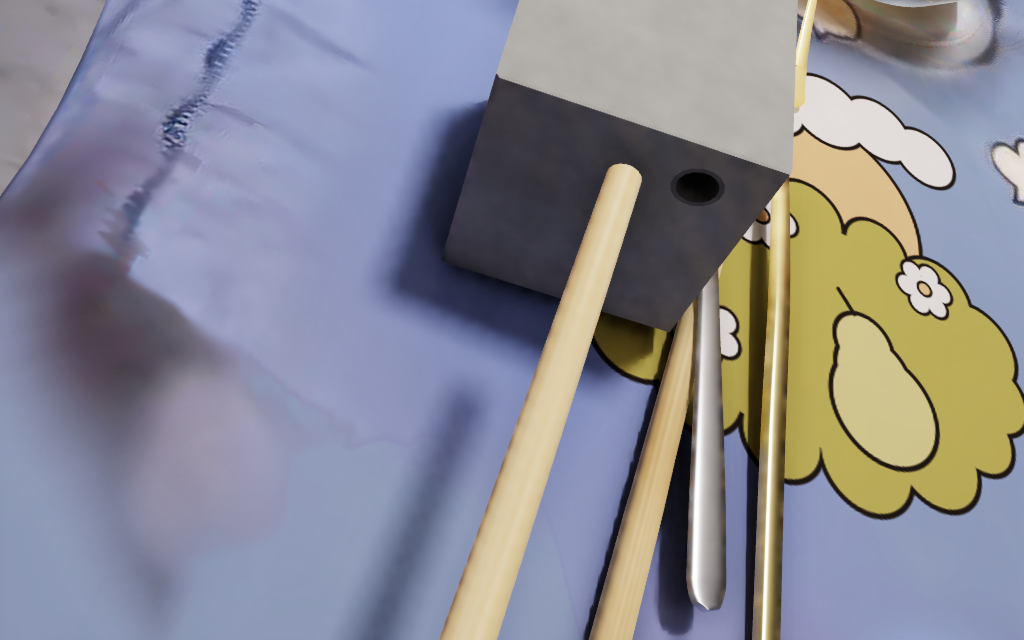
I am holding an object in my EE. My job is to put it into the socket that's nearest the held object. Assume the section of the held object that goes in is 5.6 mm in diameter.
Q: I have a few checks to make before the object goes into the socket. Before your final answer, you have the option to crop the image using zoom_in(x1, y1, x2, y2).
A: zoom_in(480, 0, 810, 330)
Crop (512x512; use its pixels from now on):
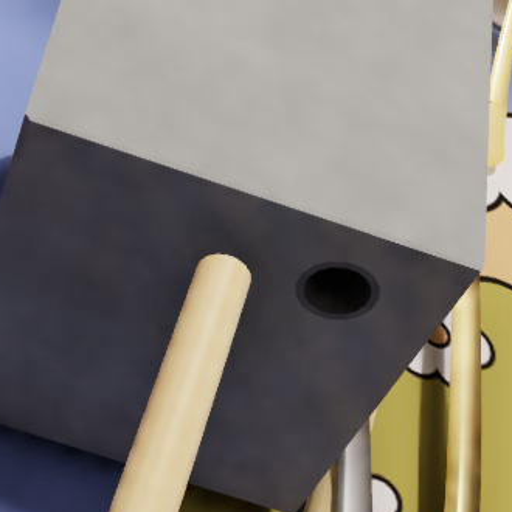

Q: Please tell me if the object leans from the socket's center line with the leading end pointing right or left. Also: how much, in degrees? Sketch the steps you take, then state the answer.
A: Leading end at [225, 268]
20 mm back along its center line: [172, 425]
If it were straight, that would be at [197, 429]
The difference has a component of 24.8 px left
At about 11.24 px/mm, that's 24.8 / 11.24 = 2.2 mm
Its tail end leans asin(2.2 / 20) = 6° that way, so its leading end points right
Answer: right, 6°

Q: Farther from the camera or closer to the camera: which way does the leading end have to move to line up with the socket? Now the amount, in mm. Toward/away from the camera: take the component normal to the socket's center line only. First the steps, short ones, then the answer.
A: Leading end at [225, 268], socket at [337, 291]
Gap along the axis ≈ 11.0 mm
Pushed straight in, it lands at [239, 191]
Its miss has a component of 88.4 px closer to the camera
Scale that way ≈ 6.97 px/mm
Offset = 88.4 / 6.97 = 12.7 mm
Answer: farther, 12.7 mm

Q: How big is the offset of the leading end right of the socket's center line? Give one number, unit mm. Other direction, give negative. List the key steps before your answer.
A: Leading end at [225, 268], socket at [337, 291]
Gap along the axis ≈ 11.0 mm
Pushed straight in, it lands at [239, 191]
Its miss has a component of 111.0 px left
Scale that way ≈ 9.65 px/mm
Offset = 111.0 / 9.65 = 11.5 mm
Answer: -11.5
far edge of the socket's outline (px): [332, 314]
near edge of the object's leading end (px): [227, 248]
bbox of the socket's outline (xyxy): [303, 267, 371, 314]
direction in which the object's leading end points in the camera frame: [0.31, -0.79, 0.53]
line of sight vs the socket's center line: 46°
